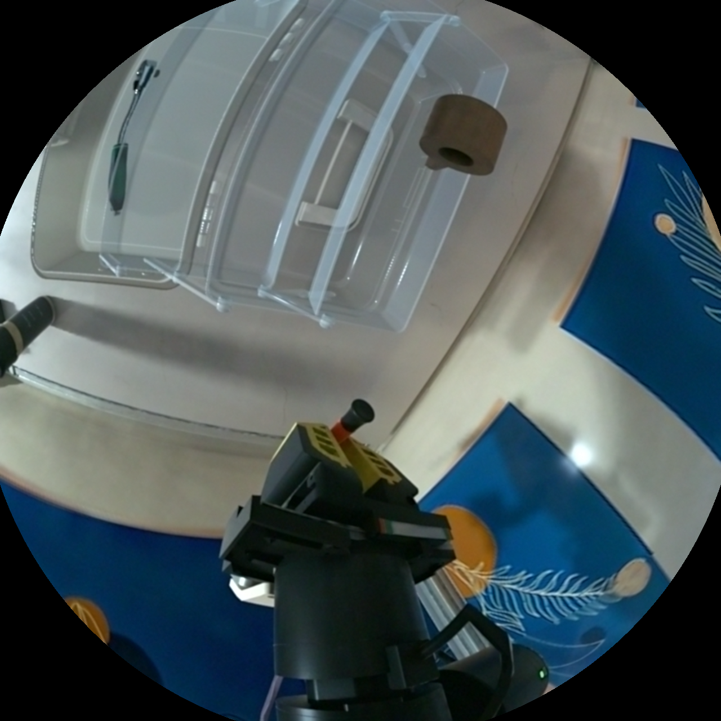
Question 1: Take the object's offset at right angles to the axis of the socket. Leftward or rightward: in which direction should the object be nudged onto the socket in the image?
Leftward

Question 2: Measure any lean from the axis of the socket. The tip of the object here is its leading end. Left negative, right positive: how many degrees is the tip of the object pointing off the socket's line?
18°

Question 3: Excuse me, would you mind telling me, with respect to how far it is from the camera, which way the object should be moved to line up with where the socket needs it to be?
Farther from the camera

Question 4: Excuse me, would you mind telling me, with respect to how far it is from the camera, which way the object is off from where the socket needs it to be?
Too near the camera

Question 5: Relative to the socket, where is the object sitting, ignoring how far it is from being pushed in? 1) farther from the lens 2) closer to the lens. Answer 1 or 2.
2

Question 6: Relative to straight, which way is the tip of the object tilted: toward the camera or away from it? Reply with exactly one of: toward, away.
toward

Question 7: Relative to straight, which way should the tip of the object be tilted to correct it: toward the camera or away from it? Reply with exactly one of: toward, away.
away

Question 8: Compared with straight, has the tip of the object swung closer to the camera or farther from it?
closer
